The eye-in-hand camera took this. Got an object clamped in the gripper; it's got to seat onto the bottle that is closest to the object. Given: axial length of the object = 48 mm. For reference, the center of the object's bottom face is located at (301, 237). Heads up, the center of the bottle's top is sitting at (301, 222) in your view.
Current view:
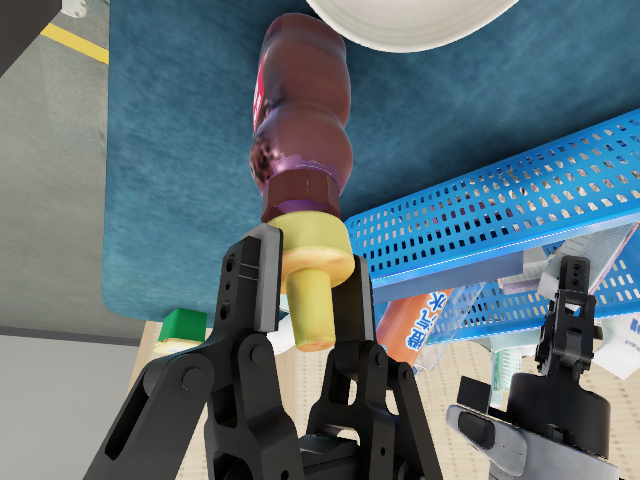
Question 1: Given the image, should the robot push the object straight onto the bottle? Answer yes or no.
No. Swing the object's back end 6.4° left, pivoting on its leading end. Move the object 4.3 mm closer to the camera. Then slide it straight on.
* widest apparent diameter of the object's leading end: 92 px
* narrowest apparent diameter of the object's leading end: 50 px
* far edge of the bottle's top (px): (301, 243)
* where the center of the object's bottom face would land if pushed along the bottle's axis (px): (301, 228)
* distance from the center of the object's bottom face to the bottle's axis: 4.3 mm
